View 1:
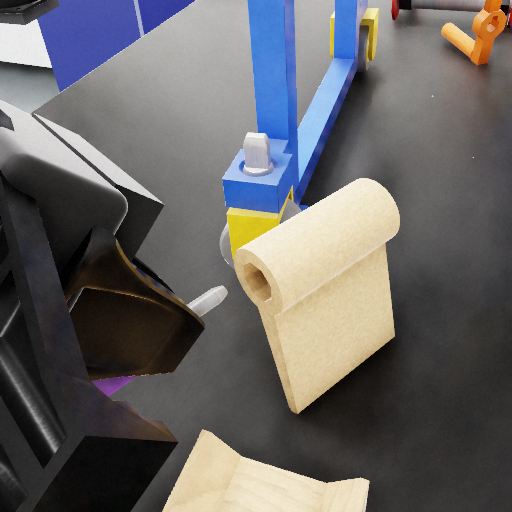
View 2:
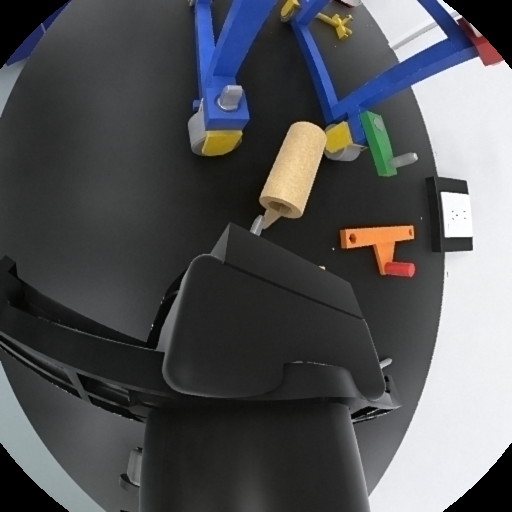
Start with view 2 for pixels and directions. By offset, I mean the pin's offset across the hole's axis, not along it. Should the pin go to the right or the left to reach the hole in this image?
The right
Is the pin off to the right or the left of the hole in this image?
The left
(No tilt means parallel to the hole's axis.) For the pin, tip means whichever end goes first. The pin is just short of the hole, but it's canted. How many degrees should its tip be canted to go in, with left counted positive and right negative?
+3°
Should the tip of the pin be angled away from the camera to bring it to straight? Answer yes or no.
yes
